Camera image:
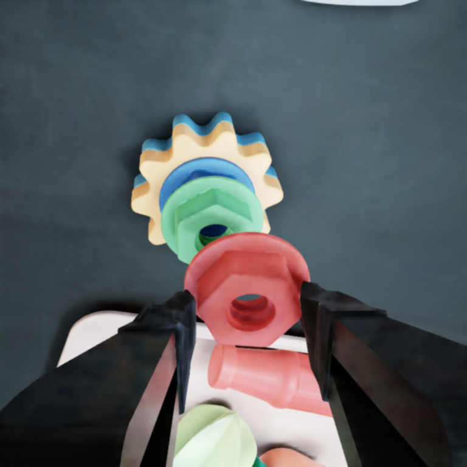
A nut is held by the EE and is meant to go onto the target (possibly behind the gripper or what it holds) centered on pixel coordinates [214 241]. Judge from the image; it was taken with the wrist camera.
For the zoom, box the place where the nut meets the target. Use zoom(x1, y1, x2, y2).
zoom(140, 120, 370, 350)
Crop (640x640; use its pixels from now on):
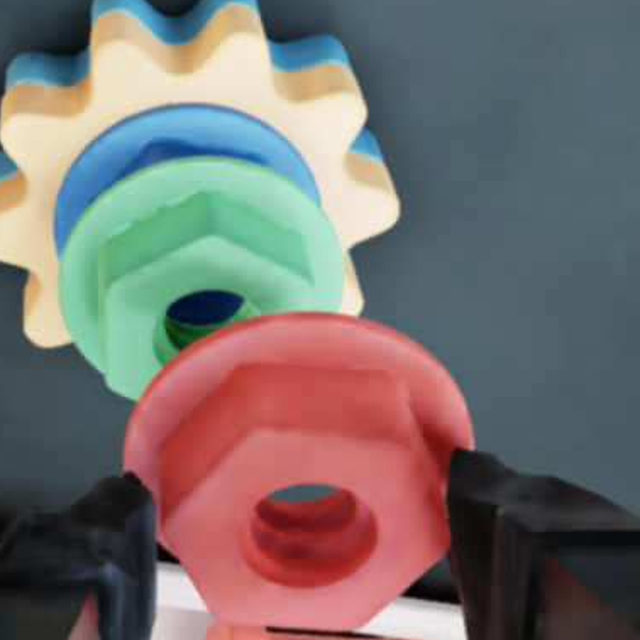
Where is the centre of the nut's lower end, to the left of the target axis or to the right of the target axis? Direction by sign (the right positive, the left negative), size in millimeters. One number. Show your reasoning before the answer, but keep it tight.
Leading end at [297, 451], target at [208, 338]
Gap along the axis ≈ 26.0 mm
Pushed straight on, it lands at [270, 308]
Its miss has a component of 65.6 px to the right
Scale that way ≈ 8.82 px/mm
Offset = 65.6 / 8.82 = 7.4 mm
=> 7.4
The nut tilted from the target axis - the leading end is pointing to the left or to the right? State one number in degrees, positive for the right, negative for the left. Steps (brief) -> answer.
Leading end at [297, 451]
10 mm back along its center line: [305, 518]
If it were straight, that would be at [310, 517]
The difference has a component of 5.1 px to the left
At about 10.67 px/mm, that's 5.1 / 10.67 = 0.5 mm
Its tail end leans asin(0.5 / 10) = 3° that way, so its leading end points to the right
=> 3
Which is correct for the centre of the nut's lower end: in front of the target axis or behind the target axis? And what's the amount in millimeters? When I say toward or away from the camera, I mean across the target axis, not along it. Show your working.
Leading end at [297, 451], target at [208, 338]
Gap along the axis ≈ 26.0 mm
Pushed straight on, it lands at [270, 308]
Its miss has a component of 20.1 px toward the viewer
Scale that way ≈ 7.28 px/mm
Offset = 20.1 / 7.28 = 2.8 mm
=> In front, 2.8 mm
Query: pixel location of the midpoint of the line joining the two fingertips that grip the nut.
[292, 487]
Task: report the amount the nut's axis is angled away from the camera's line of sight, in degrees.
40°
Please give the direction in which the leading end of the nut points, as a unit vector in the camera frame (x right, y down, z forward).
[-0.05, -0.56, 0.83]
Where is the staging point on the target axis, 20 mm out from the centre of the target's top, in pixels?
[222, 447]
